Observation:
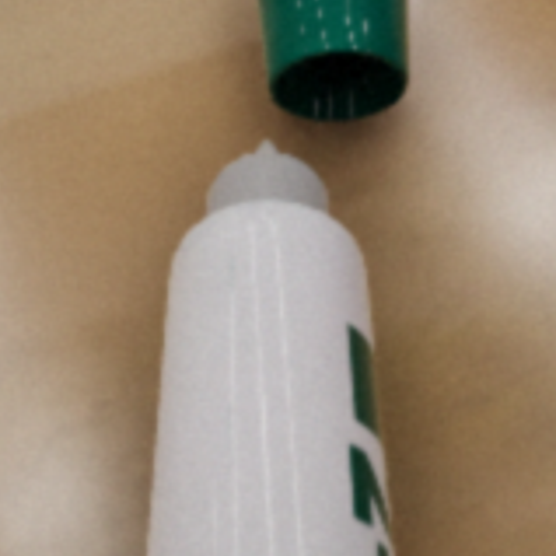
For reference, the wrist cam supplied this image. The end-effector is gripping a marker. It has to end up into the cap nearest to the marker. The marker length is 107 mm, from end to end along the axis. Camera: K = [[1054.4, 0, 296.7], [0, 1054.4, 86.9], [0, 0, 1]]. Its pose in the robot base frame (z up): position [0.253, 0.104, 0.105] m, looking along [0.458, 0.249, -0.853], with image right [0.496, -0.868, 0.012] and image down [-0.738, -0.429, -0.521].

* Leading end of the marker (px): (266, 144)
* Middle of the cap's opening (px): (338, 88)
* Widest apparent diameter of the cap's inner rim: 129 px
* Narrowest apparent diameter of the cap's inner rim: 66 px
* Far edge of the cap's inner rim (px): (338, 119)
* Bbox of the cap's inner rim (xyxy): [274, 52, 402, 119]
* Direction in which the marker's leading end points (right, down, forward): [-0.03, -0.65, 0.76]
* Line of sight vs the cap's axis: 59 deg
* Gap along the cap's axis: 6.7 mm
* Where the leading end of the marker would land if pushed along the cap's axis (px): (265, 88)

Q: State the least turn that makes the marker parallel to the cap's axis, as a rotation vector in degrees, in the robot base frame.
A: [10, -15, 1]

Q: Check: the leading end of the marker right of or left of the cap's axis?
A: Left

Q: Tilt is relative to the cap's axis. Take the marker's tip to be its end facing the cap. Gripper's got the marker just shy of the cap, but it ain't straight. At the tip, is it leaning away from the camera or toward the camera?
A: Away
